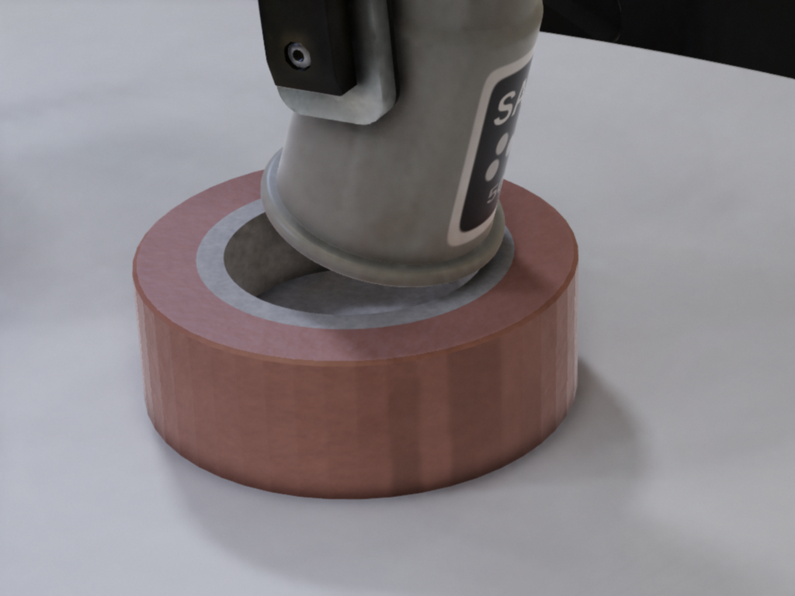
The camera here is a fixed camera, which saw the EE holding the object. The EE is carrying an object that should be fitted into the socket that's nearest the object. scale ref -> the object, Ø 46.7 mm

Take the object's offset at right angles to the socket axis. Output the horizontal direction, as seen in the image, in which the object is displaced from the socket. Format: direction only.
right
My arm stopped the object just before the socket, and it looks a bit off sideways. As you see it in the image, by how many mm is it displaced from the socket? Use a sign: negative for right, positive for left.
-5.1 mm
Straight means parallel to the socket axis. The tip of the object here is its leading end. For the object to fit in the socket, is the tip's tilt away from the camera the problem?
Yes
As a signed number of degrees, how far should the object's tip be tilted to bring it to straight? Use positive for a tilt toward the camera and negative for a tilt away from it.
+10°
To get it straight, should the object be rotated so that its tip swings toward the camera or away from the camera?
Toward the camera
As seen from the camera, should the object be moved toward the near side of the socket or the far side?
near
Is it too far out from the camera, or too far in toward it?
Too far out from the camera, 0.9 mm.
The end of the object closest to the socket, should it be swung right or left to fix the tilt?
It should be swung right.
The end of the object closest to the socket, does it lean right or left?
It leans left.
